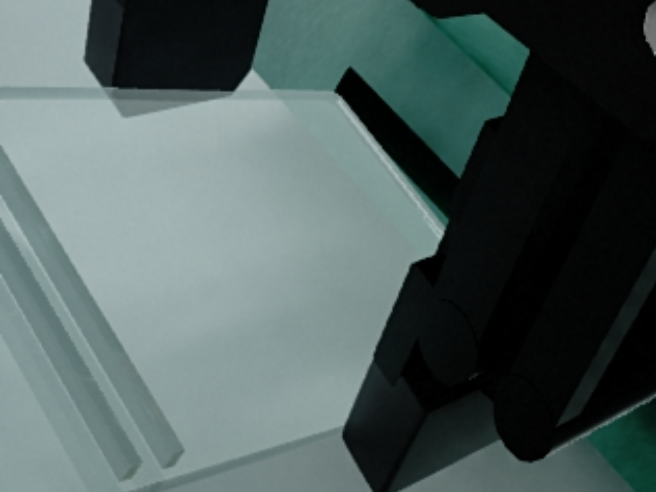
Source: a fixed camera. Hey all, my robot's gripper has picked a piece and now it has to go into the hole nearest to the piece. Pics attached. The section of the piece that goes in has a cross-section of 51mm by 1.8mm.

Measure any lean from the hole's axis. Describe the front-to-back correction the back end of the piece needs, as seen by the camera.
Leaning toward the camera
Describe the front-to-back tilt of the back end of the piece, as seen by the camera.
Leaning away from the camera
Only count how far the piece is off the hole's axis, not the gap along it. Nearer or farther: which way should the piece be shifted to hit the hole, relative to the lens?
Farther
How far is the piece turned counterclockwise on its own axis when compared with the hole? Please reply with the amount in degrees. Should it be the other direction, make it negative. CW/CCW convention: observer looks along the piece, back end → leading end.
-5.2
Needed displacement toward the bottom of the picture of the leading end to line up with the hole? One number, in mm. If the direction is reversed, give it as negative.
-3.2
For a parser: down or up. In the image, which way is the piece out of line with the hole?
down
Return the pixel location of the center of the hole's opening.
[452, 198]
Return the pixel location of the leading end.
[435, 222]
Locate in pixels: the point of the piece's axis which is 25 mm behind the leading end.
[284, 241]
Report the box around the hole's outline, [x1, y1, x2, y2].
[331, 64, 594, 350]
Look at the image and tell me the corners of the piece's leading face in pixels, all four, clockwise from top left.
[338, 89], [553, 362], [545, 372], [332, 99]
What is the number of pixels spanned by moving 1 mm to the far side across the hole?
5.7
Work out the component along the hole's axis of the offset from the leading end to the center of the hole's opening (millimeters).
4.6 mm
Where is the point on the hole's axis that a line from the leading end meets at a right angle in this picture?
[430, 198]
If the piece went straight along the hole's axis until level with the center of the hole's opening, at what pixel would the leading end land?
[458, 221]
